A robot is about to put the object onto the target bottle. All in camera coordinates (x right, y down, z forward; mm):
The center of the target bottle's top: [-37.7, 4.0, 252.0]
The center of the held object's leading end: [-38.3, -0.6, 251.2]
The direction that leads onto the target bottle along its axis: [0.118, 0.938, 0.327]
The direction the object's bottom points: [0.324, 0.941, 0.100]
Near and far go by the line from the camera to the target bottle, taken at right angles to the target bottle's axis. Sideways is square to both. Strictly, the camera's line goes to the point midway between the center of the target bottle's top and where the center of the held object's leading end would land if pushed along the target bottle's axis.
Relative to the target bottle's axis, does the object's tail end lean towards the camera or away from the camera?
away
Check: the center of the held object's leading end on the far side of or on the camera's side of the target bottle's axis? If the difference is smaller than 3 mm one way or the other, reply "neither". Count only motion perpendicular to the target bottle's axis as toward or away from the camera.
neither
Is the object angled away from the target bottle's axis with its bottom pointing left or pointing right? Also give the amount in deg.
right, 10°
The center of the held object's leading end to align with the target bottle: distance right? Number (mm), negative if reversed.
0.0
